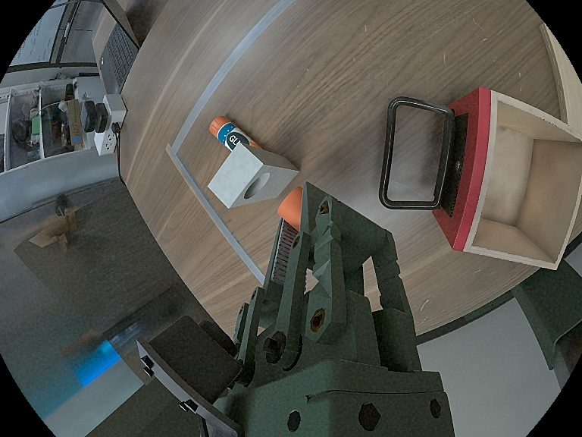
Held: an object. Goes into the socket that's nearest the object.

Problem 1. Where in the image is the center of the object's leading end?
(289, 199)

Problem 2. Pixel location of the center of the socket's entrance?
(257, 186)

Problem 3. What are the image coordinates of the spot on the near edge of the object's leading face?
(286, 196)

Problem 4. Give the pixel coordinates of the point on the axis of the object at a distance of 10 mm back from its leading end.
(298, 208)

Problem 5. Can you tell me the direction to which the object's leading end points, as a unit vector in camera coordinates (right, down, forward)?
[-0.75, -0.65, 0.16]

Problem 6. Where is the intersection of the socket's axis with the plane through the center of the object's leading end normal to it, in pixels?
(280, 208)

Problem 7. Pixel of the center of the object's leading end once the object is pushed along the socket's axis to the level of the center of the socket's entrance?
(265, 177)

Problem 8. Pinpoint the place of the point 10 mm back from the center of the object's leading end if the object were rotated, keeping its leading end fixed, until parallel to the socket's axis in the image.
(298, 208)

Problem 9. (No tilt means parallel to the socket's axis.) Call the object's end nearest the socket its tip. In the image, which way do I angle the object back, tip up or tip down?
Tip up

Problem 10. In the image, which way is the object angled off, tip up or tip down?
Tip down
